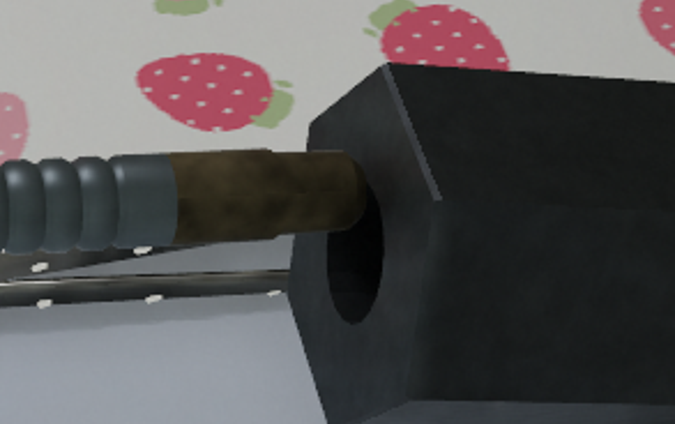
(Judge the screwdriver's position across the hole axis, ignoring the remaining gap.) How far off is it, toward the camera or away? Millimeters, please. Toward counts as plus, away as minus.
+3.3 mm
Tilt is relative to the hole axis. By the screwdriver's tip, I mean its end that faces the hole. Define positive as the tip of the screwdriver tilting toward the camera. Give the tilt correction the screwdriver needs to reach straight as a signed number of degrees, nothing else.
-2
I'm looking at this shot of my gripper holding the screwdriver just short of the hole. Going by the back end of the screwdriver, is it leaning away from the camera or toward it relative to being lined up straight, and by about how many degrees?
Away from the camera, 2°
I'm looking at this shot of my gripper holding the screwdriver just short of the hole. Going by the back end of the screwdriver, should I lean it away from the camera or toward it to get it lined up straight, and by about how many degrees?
Toward the camera, 2°
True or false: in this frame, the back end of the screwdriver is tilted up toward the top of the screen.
False
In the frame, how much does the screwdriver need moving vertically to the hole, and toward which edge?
5.6 mm, toward the bottom edge
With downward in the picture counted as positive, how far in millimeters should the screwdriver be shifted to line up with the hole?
+5.6 mm
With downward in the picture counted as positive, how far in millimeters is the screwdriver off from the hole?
-5.6 mm
